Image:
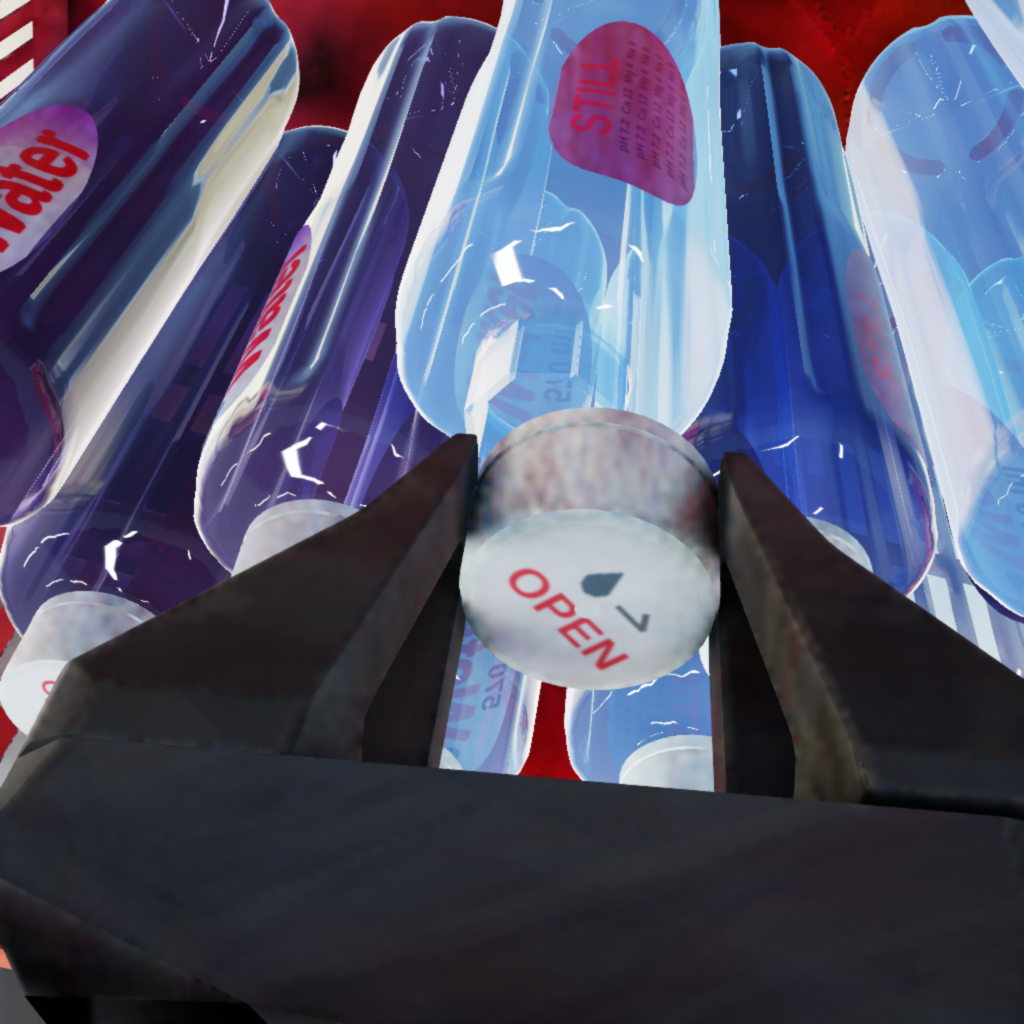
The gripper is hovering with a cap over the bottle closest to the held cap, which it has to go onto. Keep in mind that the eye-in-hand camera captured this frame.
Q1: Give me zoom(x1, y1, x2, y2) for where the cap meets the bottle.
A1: zoom(410, 140, 950, 680)
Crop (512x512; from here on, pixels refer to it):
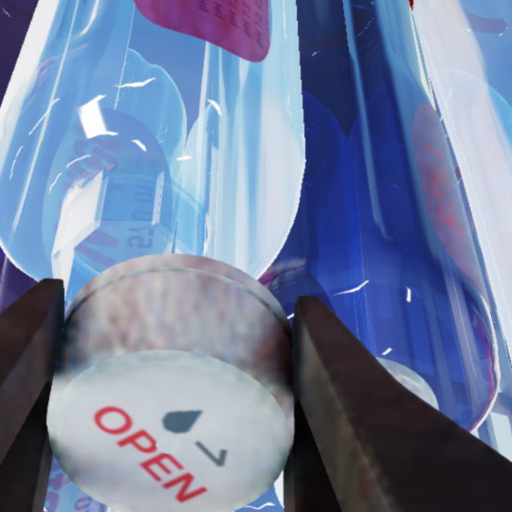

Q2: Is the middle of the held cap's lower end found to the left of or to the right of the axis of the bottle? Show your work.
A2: Leading end at [176, 345], bottle at [127, 284]
Gap along the axis ≈ 29.4 mm
Pushed straight on, it lands at [185, 228]
Its miss has a component of 51.5 px to the right
Scale that way ≈ 6.16 px/mm
Offset = 51.5 / 6.16 = 8.4 mm
Final answer: Right

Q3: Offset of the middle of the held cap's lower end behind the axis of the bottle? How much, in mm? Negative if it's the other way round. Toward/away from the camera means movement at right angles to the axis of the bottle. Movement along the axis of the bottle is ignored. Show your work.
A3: Leading end at [176, 345], bottle at [127, 284]
Gap along the axis ≈ 29.4 mm
Pushed straight on, it lands at [185, 228]
Its miss has a component of 62.2 px toward the viewer
Scale that way ≈ 5.05 px/mm
Offset = 62.2 / 5.05 = 12.3 mm
Final answer: -12.3

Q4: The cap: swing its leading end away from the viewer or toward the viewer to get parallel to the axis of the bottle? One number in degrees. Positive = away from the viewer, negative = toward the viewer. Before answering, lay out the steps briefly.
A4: If it were straight, the cap would be seen about 39° from end-on
It's seen about 40° from end-on
Its rear end leans 40 - 39 = 1° away from the viewer, so its leading end points toward the viewer
Final answer: 1

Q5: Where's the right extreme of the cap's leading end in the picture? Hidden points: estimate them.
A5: [291, 358]

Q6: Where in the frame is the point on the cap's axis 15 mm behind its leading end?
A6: [169, 420]

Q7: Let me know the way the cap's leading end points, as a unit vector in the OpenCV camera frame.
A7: [0.11, -0.65, 0.75]

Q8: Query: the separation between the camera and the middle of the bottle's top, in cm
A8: 19.0 cm

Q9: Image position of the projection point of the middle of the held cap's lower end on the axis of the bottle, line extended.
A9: [110, 403]

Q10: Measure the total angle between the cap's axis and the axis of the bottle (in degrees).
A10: 1°
